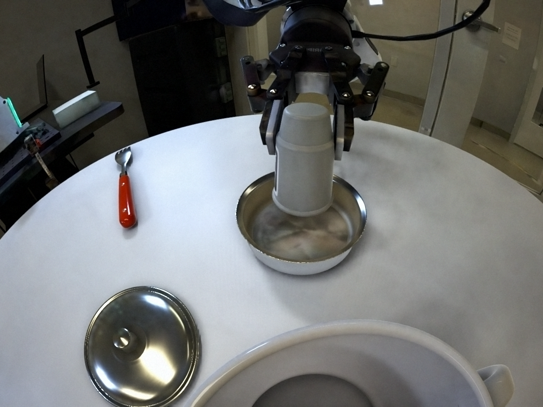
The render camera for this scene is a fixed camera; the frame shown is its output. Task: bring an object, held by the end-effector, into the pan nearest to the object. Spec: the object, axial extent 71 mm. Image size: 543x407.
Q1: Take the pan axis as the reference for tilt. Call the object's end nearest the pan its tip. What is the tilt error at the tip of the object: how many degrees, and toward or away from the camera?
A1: 2.0° toward the camera

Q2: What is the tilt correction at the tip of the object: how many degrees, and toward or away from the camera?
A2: 2.0° away from the camera

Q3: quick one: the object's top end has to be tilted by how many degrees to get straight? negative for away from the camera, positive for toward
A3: +2.0°

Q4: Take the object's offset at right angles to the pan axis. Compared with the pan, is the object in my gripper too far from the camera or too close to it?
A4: It's too far from the camera.

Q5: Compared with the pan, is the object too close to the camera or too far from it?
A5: Too far

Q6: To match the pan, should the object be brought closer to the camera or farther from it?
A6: Closer
